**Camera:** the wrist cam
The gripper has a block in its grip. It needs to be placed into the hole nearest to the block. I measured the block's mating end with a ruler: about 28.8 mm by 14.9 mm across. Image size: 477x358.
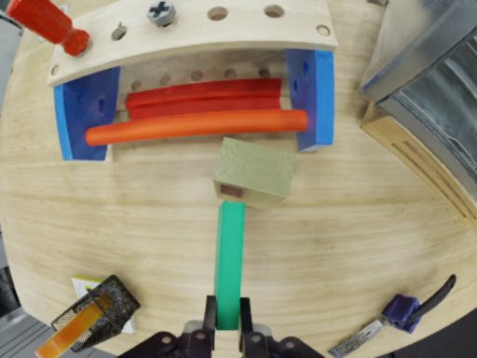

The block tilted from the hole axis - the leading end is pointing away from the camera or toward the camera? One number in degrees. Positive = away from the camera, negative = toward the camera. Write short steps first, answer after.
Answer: If it were straight, the block would be seen about 81° from end-on
It's seen about 82° from end-on
Its rear end leans 82 - 81 = 1° away from the camera, so its leading end points toward the camera
=> -1

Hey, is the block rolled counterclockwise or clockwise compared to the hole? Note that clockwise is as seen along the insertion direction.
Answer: Clockwise

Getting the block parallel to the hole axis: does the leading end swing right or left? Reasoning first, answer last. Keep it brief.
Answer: Leading end at (230, 205)
50 mm back along its center line: (226, 273)
If it were straight, that would be at (214, 271)
The difference has a component of 12.6 px right
At about 1.4 px/mm, that's 12.6 / 1.4 = 9.0 mm
Its rear end leans asin(9.0 / 50) = 10° that way, so its leading end points left
=> Right

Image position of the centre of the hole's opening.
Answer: (231, 191)

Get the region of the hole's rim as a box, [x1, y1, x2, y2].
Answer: [220, 183, 242, 197]

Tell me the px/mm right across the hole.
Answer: 1.3

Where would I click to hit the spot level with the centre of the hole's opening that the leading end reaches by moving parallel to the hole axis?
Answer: (234, 192)
